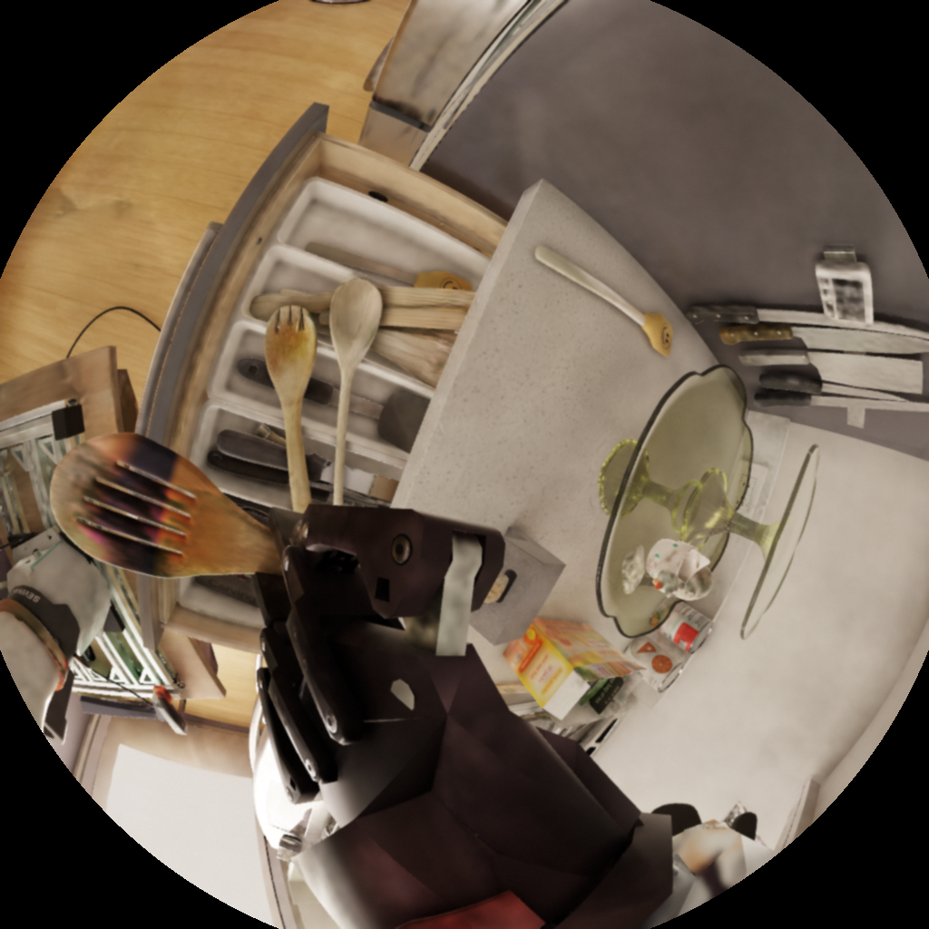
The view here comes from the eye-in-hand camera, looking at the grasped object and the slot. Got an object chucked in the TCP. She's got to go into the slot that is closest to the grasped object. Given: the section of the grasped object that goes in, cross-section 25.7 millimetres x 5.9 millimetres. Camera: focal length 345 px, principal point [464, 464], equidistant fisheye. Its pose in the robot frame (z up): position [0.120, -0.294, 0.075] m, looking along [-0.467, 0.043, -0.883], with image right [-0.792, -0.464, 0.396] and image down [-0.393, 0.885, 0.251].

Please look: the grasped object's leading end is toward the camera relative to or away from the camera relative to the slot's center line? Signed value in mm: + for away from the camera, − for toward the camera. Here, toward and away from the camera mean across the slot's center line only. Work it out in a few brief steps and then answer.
Leading end at [503, 588], slot at [504, 586]
Gap along the axis ≈ 14.7 mm
Pushed straight in, it lands at [512, 588]
Its miss has a component of 8.0 px toward the camera
Scale that way ≈ 1.06 px/mm
Offset = 8.0 / 1.06 = 7.5 mm
Answer: -7.5
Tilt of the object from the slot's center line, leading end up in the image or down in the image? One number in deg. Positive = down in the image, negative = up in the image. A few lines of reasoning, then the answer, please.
Leading end at [503, 588]
50 mm back along its center line: [458, 584]
If it were straight, that would be at [464, 589]
The difference has a component of 5.1 px up in the image
At about 1.47 px/mm, that's 5.1 / 1.47 = 3.5 mm
Its tail end leans asin(3.5 / 50) = 4° that way, so its leading end points down in the image
Answer: 4
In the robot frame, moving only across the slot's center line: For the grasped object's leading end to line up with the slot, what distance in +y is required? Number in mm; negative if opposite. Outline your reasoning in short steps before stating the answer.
Move down in the image ≈ -2.2 mm, along [-0.21, 0.81, 0.55]
Move away from the camera ≈ 7.5 mm, along [0.29, 0.59, -0.76]
y: -2.2 × 0.81 + 7.5 × 0.59 = 2.6 mm
Answer: 2.6
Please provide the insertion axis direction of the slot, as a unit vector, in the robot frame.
[-0.93, 0.00, -0.36]
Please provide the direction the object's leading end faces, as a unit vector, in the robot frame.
[-0.97, -0.01, -0.23]
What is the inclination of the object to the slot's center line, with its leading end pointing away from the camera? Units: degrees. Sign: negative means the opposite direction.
-6
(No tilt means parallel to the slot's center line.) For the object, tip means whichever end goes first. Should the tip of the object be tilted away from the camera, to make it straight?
Yes
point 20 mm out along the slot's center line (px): [491, 586]
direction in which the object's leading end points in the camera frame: [0.68, 0.32, 0.66]
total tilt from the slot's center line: 7°
